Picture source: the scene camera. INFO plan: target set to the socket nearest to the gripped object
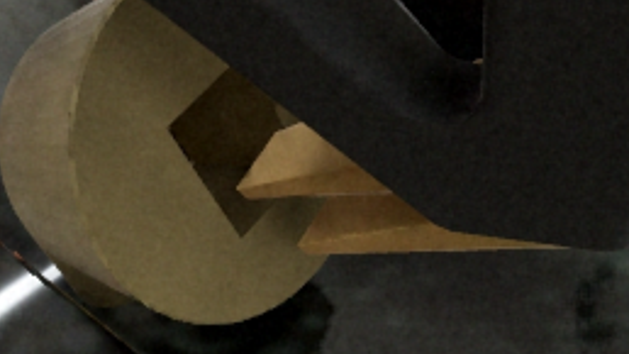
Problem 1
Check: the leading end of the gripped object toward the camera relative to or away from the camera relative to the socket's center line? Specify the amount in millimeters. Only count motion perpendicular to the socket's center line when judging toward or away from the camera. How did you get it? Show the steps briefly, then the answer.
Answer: Leading end at (291, 194), socket at (242, 149)
Gap along the axis ≈ 5.8 mm
Pushed straight in, it lands at (265, 191)
Its miss has a component of 26.6 px away from the camera
Scale that way ≈ 5.21 px/mm
Offset = 26.6 / 5.21 = 5.1 mm
Answer: Away, 5.1 mm

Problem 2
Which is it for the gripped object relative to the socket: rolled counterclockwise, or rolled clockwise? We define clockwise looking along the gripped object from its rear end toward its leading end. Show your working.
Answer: Across its leading end, its midline runs from (256, 159) to (325, 226)
Matched to the socket, that would run from (260, 154) to (321, 232)
So it's rolled about 8° counterclockwise
Answer: Counterclockwise

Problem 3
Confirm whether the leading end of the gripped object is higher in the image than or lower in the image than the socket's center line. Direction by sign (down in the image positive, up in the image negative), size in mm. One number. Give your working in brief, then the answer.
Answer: Leading end at (291, 194), socket at (242, 149)
Gap along the axis ≈ 5.8 mm
Pushed straight in, it lands at (265, 191)
Its miss has a component of 40.7 px down in the image
Scale that way ≈ 6.8 px/mm
Offset = 40.7 / 6.8 = 6.0 mm
Answer: 6.0

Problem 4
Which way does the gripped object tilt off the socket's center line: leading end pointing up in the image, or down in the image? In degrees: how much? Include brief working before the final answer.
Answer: Leading end at (291, 194)
10 mm back along its center line: (337, 185)
If it were straight, that would be at (346, 199)
The difference has a component of 13.5 px up in the image
At about 7.94 px/mm, that's 13.5 / 7.94 = 1.7 mm
Its rear end leans asin(1.7 / 10) = 10° that way, so its leading end points down in the image
Answer: Down, 10 degrees

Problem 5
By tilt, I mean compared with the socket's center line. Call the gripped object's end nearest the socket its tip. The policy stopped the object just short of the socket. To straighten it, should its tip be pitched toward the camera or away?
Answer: Its tip should be pitched toward the camera.

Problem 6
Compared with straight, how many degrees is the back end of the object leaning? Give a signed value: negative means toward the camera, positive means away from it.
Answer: -9°

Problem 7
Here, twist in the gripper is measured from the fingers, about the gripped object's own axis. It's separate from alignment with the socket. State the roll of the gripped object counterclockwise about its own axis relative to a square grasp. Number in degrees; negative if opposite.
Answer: 5

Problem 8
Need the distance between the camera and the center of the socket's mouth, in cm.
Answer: 8.3 cm
